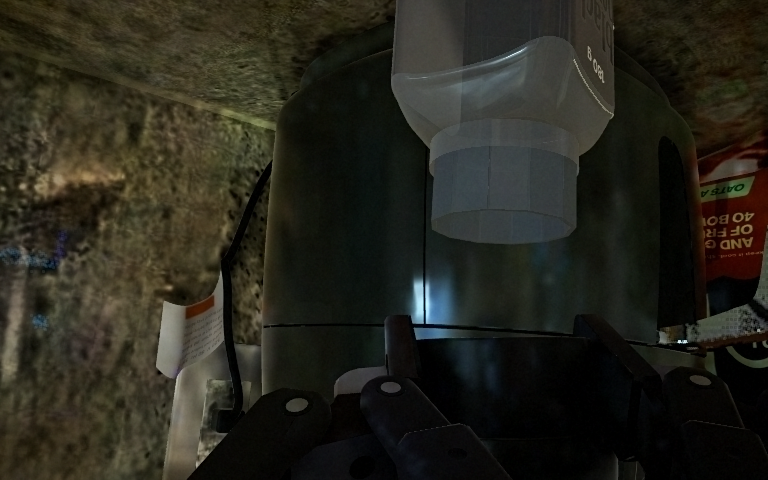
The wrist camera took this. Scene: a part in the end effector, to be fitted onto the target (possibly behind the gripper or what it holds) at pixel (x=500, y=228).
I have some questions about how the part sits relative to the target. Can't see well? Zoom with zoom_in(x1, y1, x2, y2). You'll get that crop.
zoom_in(270, 60, 690, 480)
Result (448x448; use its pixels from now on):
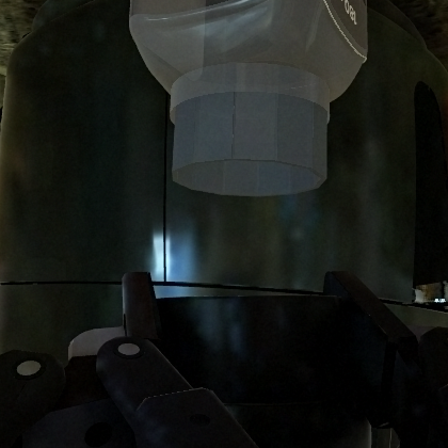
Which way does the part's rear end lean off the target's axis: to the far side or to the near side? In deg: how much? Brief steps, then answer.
Leading end at (243, 297)
30 mm back along its center line: (250, 425)
If it were straight, that would be at (239, 425)
The difference has a component of 0.4 px to the far side
At about 0.52 px/mm, that's 0.4 / 0.52 = 0.8 mm
Its rear end leans asin(0.8 / 30) = 2° that way, so its leading end points to the near side
Answer: Far side, 2°
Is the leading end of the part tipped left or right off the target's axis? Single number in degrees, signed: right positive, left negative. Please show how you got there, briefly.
Leading end at (243, 297)
30 mm back along its center line: (250, 425)
If it were straight, that would be at (239, 425)
The difference has a component of 11.0 px right
At about 4.32 px/mm, that's 11.0 / 4.32 = 2.5 mm
Its rear end leans asin(2.5 / 30) = 5° that way, so its leading end points left
Answer: -5
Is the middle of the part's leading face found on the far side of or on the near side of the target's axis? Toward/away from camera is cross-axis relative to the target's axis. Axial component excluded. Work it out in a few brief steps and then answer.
Leading end at (243, 297), target at (246, 179)
Gap along the axis ≈ 32.0 mm
Pushed straight on, it lands at (246, 172)
Its miss has a component of 7.5 px to the near side
Scale that way ≈ 0.95 px/mm
Offset = 7.5 / 0.95 = 7.9 mm
Answer: Near side
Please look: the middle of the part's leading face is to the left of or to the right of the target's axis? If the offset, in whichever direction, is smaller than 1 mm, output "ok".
ok
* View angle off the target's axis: 76°
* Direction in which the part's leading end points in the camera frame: [-0.02, -0.98, 0.21]
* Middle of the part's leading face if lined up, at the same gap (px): (242, 299)
